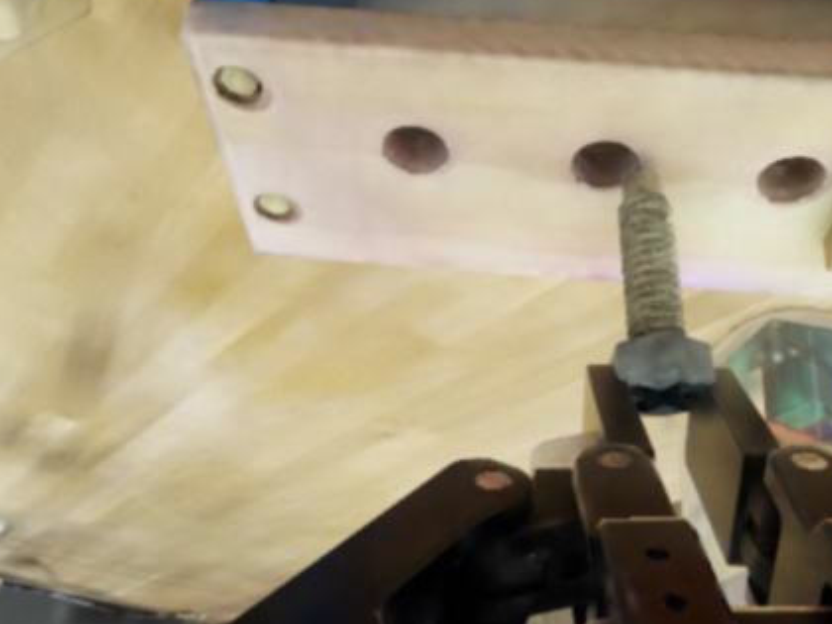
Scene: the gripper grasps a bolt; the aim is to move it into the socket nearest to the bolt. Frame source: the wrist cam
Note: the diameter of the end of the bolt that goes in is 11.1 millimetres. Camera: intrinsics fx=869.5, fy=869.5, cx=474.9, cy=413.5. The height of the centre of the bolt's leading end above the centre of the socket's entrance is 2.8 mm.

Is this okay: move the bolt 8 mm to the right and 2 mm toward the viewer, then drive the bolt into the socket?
No. That move goes the wrong way. Tilt the bolt's tail end 4° to the left and 3° toward the viewer, pivoting on its leading end. Move the bolt 8 mm to the left and 2 mm toward the viewer. Then guide it straight in.
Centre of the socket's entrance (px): [604, 165]
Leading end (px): [642, 180]
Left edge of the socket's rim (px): [570, 167]
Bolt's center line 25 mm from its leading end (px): [651, 281]
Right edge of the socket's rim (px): [638, 164]
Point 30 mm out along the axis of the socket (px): [602, 282]
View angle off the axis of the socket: 48°
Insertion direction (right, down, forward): [0.08, -0.90, 0.43]
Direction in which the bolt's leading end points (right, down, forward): [0.00, -0.92, 0.40]
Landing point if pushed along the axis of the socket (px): [641, 170]
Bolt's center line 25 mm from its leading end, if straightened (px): [642, 278]
